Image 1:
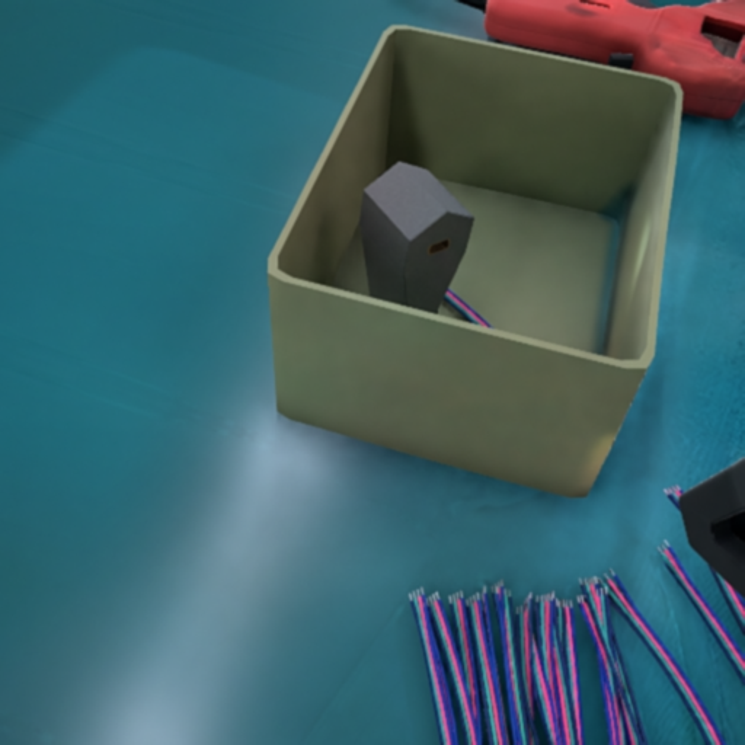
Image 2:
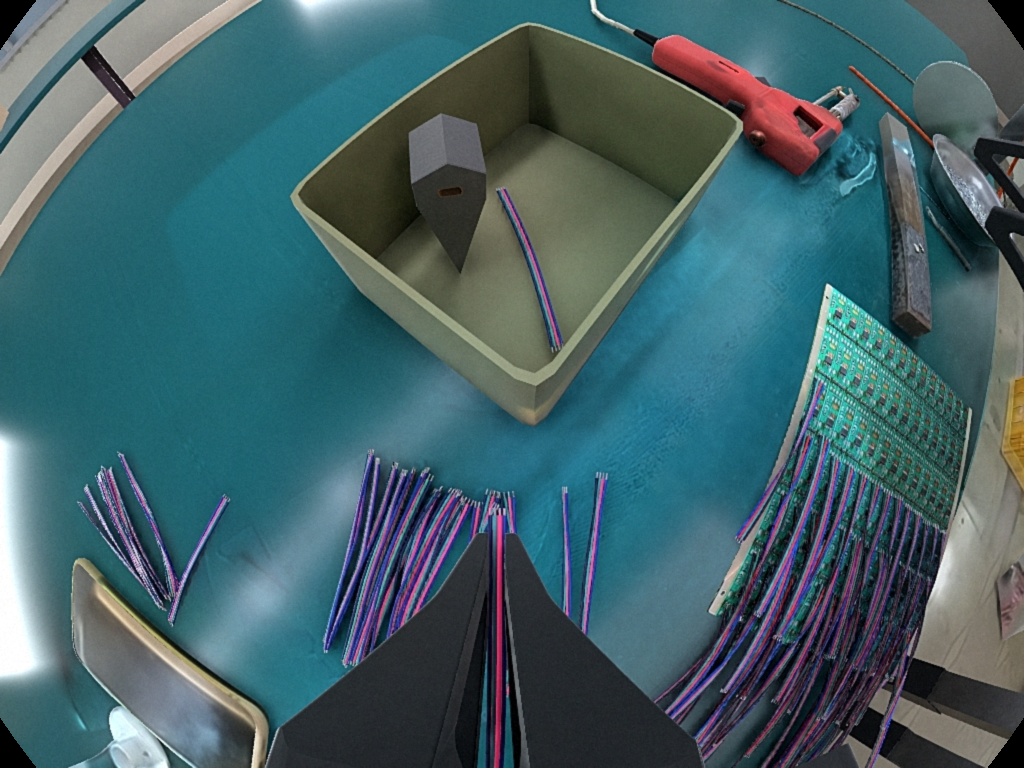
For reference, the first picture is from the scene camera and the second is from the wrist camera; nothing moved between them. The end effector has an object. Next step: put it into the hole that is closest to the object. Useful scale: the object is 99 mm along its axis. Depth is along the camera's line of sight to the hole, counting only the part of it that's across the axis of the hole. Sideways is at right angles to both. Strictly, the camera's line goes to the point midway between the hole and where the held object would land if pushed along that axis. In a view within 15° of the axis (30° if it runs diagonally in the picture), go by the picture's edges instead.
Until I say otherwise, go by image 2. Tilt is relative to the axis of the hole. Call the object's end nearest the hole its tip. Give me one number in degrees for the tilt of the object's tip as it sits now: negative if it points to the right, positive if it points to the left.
-11°
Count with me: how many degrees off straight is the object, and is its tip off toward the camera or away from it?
11 degrees, away from the camera.
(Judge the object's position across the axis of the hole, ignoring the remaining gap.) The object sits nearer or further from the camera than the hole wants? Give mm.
Nearer, 3 mm.
